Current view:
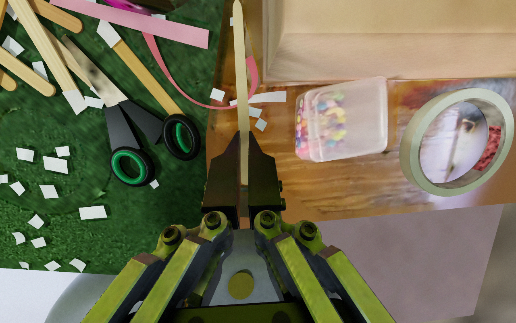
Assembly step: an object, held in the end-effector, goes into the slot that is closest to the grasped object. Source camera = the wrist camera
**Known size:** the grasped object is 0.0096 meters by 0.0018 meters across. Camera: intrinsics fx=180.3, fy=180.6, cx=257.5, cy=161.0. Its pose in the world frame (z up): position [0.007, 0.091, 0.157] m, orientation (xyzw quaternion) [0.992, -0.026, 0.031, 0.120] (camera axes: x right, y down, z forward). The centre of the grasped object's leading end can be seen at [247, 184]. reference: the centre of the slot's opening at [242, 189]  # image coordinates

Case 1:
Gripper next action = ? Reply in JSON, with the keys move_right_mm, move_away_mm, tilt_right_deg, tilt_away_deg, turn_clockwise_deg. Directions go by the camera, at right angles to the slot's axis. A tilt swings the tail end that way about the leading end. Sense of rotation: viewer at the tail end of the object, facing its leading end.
{"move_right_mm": -4.5, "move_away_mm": -2.8, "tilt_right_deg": 0, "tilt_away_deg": -5, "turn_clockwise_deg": 9}
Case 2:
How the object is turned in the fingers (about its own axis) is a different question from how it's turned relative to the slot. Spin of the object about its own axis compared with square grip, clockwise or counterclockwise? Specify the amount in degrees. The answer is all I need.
4.8° counterclockwise
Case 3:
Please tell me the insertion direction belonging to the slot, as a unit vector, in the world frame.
[-0.01, -0.86, -0.51]
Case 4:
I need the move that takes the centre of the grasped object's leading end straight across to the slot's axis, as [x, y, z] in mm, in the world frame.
[-4.5, -1.4, 2.5]
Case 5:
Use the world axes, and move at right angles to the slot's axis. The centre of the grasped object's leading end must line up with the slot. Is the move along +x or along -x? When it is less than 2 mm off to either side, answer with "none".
-x
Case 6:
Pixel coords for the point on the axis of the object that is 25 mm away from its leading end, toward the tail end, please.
[245, 159]
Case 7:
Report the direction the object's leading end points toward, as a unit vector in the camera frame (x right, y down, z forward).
[0.00, 0.78, 0.63]
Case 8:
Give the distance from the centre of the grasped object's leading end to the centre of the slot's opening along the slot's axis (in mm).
3.1
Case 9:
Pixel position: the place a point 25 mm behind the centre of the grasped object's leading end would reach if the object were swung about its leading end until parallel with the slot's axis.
[246, 161]
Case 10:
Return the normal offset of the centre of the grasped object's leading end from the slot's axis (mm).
5.3
